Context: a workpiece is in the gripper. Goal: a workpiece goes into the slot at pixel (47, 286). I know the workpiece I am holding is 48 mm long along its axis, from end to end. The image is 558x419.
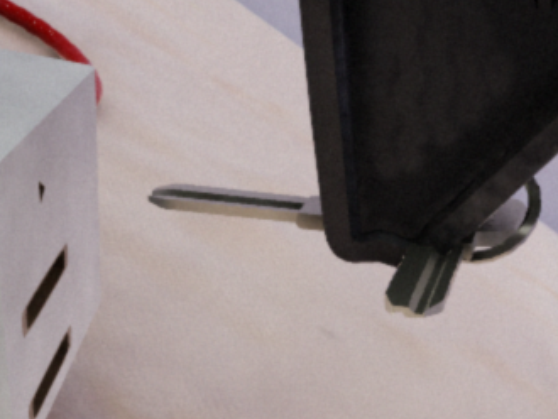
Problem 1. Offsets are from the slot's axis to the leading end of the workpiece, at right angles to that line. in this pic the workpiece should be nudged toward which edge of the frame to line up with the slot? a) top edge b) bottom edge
b
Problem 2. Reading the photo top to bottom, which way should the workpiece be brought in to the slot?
Toward the bottom
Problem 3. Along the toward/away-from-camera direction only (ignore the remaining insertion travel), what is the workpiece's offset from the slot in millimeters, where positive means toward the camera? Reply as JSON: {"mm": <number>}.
{"mm": -3.2}
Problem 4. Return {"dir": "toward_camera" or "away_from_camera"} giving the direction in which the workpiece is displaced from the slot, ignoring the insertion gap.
{"dir": "away_from_camera"}
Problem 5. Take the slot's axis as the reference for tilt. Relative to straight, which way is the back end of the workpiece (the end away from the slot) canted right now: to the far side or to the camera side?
Camera side
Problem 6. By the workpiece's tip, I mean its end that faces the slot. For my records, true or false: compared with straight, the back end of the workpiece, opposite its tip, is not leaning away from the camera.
True
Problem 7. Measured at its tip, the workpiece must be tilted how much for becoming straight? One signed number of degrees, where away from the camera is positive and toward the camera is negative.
-13°
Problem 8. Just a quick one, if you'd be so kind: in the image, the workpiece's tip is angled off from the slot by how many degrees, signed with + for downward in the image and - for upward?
+2°
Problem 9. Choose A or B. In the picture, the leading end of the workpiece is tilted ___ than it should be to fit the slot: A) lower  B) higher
A
